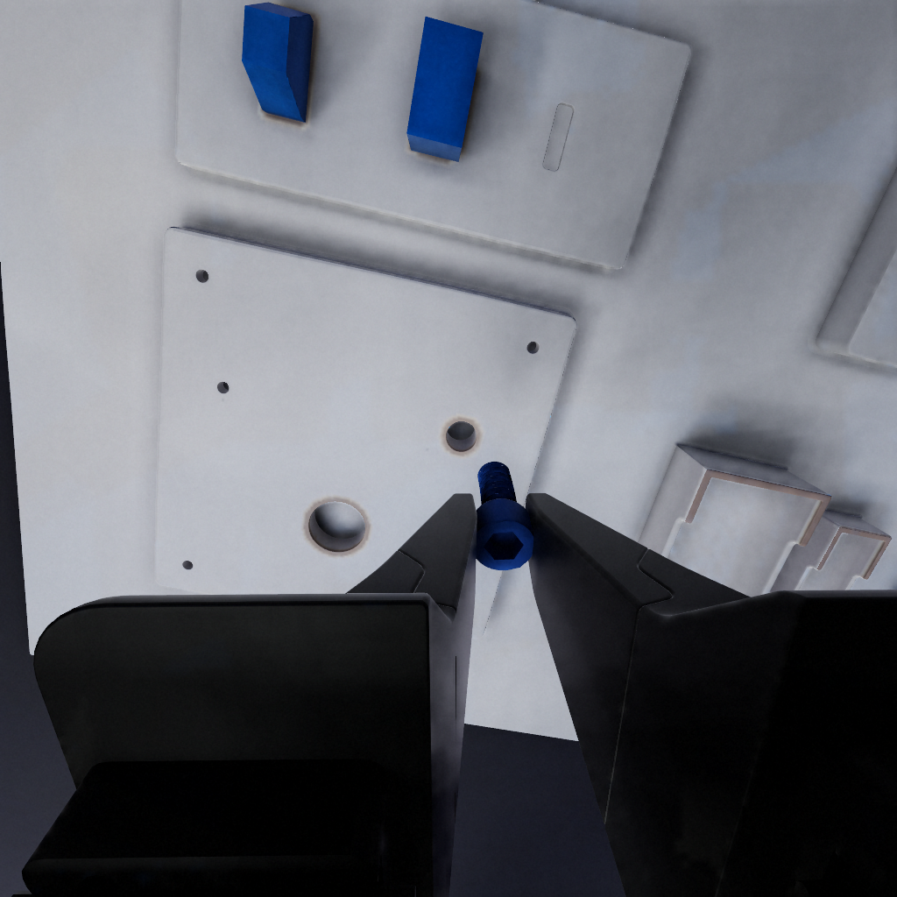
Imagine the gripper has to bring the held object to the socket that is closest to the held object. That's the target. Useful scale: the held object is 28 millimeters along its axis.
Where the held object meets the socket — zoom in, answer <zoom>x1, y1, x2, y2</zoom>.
<zoom>380, 400, 570, 590</zoom>
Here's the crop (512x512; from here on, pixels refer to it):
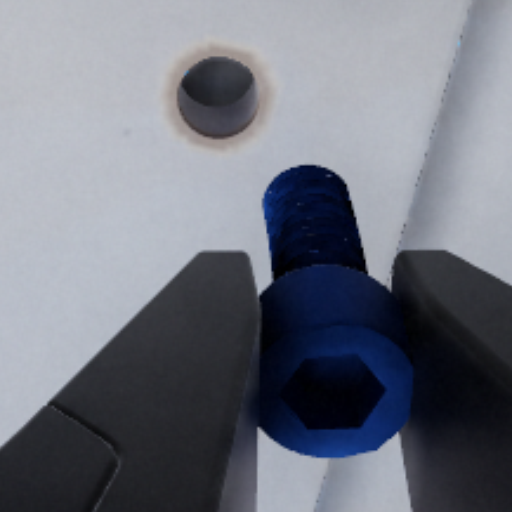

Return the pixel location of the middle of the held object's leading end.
(306,199)

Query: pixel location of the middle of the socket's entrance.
(218,98)

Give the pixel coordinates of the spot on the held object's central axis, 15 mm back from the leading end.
(319,292)

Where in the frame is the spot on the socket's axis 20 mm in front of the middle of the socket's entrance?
(225,166)

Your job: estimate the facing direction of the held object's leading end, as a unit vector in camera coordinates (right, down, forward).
[0.01, -0.45, 0.89]

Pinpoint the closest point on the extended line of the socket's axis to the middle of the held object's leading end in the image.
(227,196)

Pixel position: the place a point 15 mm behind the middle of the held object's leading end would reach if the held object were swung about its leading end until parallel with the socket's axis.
(323,273)

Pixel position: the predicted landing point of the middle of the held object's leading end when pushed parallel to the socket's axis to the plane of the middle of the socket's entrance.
(283,100)

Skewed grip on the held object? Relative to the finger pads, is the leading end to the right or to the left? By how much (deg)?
1 deg right

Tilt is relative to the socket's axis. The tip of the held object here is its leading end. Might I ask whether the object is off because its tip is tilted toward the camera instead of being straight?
Yes

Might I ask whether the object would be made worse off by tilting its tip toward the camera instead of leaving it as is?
Yes

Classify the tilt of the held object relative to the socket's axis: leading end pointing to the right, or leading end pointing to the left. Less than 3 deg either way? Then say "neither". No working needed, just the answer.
neither

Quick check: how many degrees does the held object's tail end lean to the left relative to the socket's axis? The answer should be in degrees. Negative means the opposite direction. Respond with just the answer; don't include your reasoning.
2

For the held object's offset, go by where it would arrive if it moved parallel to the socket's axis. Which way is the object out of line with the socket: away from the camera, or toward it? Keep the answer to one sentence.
It is out of line away from the camera.

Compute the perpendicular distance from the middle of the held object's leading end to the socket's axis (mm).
7
